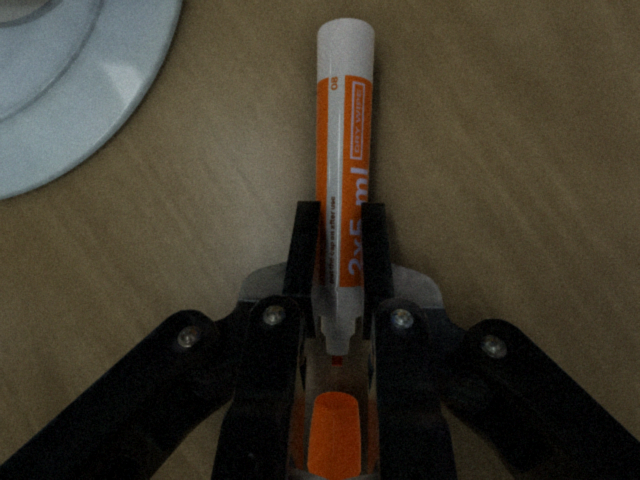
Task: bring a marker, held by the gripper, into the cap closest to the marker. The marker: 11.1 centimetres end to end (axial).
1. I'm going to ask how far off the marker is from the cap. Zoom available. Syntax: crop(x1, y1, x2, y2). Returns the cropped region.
crop(220, 280, 410, 470)
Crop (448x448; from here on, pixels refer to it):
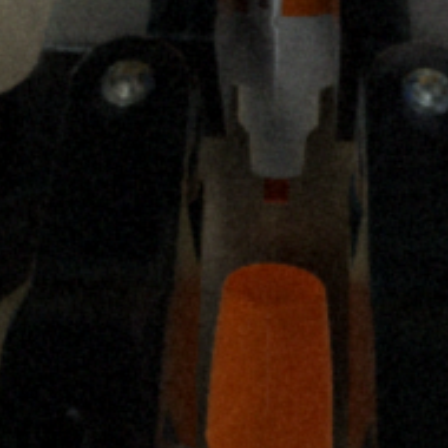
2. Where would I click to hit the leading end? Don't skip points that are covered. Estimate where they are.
(275, 207)
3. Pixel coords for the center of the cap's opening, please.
(274, 284)
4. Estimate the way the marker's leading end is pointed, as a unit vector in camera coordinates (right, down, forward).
[-0.02, 1.00, 0.05]
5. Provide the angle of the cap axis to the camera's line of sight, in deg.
65°
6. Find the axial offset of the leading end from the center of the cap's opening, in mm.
12.1 mm
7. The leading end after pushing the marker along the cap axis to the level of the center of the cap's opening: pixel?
(272, 290)
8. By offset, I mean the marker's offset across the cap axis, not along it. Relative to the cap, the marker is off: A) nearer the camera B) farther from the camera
A
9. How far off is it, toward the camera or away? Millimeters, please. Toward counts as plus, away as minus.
+1.8 mm
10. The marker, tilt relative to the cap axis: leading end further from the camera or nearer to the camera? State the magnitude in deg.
further, 2°
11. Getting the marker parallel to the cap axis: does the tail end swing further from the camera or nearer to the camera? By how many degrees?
further, 2°
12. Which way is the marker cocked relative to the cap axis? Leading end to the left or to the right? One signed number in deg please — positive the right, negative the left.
1
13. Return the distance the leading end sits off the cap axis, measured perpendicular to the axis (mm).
1.8 mm
